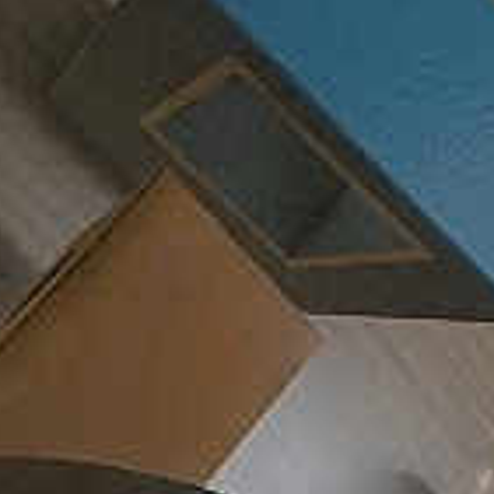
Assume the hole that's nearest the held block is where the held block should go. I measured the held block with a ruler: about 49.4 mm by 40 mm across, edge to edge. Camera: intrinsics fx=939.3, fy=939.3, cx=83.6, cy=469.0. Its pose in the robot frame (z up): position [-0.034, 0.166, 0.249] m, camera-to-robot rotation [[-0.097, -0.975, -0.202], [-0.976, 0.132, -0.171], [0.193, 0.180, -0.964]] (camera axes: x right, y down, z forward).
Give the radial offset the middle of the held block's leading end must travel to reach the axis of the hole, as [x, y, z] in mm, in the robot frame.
[0.1, 0.1, -0.7]
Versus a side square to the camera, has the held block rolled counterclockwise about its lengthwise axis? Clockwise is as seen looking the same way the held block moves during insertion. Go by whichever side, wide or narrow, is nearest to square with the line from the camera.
no
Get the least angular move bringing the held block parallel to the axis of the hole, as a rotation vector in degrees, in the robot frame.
[-8, -8, 5]
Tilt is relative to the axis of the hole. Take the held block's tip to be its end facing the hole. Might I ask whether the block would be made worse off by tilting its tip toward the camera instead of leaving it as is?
No
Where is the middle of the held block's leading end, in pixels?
[189, 281]
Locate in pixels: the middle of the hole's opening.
[267, 181]
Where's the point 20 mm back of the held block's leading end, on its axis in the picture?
[123, 356]
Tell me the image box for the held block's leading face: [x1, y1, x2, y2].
[76, 162, 329, 367]
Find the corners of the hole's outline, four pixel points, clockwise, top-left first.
[150, 127], [236, 71], [413, 248], [290, 259]
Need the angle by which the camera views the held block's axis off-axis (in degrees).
66
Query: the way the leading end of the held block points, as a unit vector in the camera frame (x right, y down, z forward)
[0.64, -0.74, 0.20]
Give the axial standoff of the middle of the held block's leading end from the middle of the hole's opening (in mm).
24.1
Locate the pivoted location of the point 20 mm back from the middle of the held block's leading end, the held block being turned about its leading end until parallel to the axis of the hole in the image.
[123, 363]
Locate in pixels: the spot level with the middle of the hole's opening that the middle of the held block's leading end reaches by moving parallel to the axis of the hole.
[269, 181]
